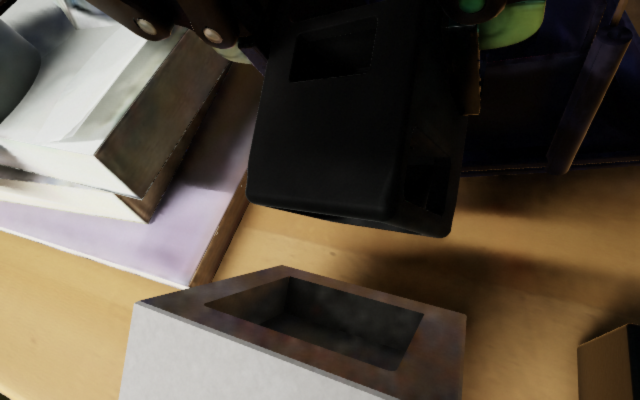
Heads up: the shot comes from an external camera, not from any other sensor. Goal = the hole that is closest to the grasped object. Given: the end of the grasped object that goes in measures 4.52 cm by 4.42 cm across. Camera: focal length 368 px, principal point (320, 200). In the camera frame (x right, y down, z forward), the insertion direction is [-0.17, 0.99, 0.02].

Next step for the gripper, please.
Tilt the grasped object's rear end 6 degrees nearer to the camera, pivoting on its leading end. Turn it 13 degrees anticlockwise, as seen from its rear end. Shift the grasped object 2.2 mm to the left and 6.7 mm nearer to the camera. Then slide it straight in.
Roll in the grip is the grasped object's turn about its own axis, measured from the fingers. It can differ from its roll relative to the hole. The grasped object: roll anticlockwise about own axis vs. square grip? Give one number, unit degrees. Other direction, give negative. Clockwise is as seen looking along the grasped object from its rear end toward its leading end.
-8
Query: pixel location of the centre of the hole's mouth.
(326, 309)
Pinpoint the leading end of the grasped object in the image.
(349, 221)
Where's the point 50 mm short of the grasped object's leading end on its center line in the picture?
(377, 55)
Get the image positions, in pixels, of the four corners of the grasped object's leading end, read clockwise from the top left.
(240, 201), (387, 222), (449, 240), (328, 221)
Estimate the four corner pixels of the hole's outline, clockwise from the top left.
(200, 304), (289, 276), (424, 313), (395, 373)
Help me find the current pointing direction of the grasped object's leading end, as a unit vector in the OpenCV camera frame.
[-0.17, 0.98, -0.09]
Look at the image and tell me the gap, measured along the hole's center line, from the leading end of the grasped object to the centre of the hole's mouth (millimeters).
24.0 mm
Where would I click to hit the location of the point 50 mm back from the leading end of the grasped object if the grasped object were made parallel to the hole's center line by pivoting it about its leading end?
(380, 47)
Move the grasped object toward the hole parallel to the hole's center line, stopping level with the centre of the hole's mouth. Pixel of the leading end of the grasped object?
(335, 304)
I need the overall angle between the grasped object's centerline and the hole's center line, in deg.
6 degrees
